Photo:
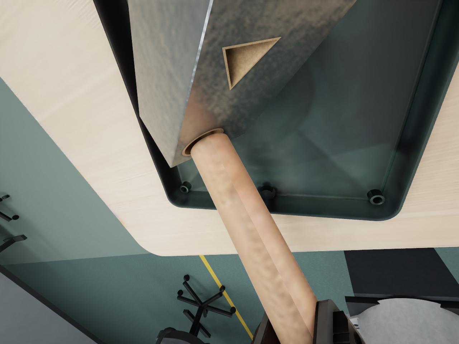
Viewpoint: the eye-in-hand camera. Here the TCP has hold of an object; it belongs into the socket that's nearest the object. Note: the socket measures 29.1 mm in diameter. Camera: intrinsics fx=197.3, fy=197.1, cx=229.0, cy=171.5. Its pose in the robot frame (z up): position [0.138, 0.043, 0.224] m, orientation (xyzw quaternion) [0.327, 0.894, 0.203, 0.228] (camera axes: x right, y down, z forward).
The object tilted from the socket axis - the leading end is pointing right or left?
Right

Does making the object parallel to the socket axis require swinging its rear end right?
Yes

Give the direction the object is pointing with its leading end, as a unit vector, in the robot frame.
[0.02, -0.85, -0.52]

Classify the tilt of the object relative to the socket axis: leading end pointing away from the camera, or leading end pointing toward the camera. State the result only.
Away

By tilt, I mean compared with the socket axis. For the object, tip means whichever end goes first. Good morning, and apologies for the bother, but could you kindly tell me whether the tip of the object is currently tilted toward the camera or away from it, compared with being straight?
Away

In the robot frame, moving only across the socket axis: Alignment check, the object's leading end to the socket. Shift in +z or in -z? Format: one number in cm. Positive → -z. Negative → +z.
-0.15

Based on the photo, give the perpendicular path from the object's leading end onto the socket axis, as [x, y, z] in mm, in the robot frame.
[2.0, -0.6, 1.5]

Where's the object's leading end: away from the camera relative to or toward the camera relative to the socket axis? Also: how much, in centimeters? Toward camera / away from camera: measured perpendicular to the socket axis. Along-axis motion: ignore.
Hard to tell from this view: probably between 0.30 cm toward and 0.70 cm away. A closer look or another angle would help.

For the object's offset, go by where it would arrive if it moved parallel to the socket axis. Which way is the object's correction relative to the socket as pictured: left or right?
Left

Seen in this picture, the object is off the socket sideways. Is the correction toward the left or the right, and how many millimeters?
Toward the left, 2.5 mm

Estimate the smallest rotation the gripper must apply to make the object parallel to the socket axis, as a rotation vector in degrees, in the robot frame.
[-10, 0, -1]
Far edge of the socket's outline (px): (206, 147)
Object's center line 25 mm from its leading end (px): (225, 175)
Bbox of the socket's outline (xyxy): [184, 130, 221, 154]
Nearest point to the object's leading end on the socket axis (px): (205, 146)
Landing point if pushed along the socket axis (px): (206, 140)
